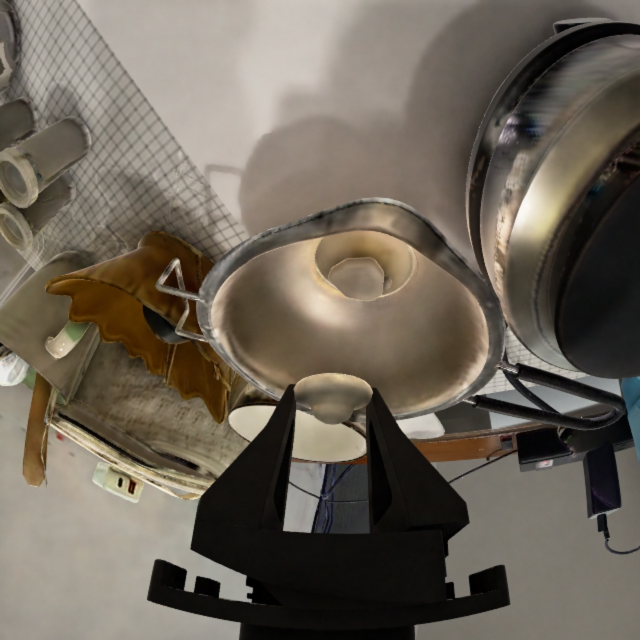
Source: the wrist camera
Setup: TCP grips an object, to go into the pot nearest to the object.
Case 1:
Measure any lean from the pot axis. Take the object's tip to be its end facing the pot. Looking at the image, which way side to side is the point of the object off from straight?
Left
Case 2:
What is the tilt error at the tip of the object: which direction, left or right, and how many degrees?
Left, 9°
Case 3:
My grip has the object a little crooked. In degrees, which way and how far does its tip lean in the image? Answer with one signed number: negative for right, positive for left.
9°
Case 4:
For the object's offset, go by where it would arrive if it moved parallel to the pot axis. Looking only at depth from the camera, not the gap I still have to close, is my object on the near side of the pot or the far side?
It's on the far side.
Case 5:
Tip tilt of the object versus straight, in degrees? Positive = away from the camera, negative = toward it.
-6°
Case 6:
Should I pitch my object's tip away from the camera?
Yes.
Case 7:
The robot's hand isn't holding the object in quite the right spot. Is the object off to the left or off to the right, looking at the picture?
It's off to the left.
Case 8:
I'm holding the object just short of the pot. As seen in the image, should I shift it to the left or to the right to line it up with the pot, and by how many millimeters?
To the right, 4.3 mm
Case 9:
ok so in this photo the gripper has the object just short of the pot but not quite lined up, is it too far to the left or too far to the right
too far to the left
